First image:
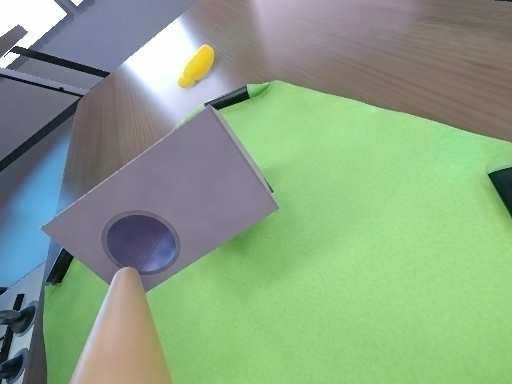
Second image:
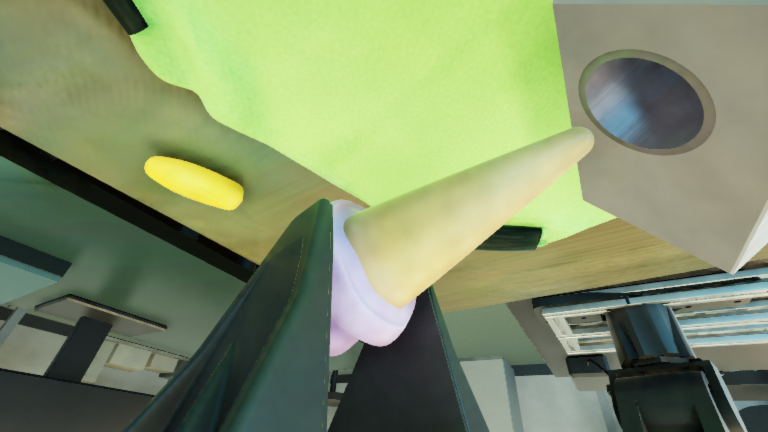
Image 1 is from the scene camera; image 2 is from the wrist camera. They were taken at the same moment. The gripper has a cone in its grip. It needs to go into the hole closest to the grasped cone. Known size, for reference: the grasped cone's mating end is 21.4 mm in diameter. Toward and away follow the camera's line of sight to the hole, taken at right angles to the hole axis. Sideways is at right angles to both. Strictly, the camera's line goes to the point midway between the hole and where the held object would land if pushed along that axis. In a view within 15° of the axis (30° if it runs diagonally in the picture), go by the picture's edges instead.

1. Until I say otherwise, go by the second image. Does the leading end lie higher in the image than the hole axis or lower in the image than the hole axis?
Higher
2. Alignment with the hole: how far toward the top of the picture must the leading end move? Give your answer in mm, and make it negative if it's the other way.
-2.1
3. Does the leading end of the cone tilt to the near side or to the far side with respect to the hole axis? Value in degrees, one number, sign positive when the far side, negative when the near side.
-21
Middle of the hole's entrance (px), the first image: (141, 244)
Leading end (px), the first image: (126, 269)
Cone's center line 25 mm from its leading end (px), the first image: (120, 366)
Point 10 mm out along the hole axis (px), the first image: (126, 263)
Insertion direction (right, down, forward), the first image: [-0.09, -0.31, 0.94]
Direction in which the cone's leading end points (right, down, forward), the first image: [-0.43, -0.51, 0.74]
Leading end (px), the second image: (591, 133)
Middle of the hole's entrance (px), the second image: (636, 106)
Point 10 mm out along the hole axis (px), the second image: (600, 140)
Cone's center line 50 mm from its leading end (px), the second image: (397, 247)
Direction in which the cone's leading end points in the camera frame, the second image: [0.77, -0.50, -0.40]
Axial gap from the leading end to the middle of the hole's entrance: 10.1 mm
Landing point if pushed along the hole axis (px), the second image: (628, 99)
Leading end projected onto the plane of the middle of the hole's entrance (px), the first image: (141, 249)
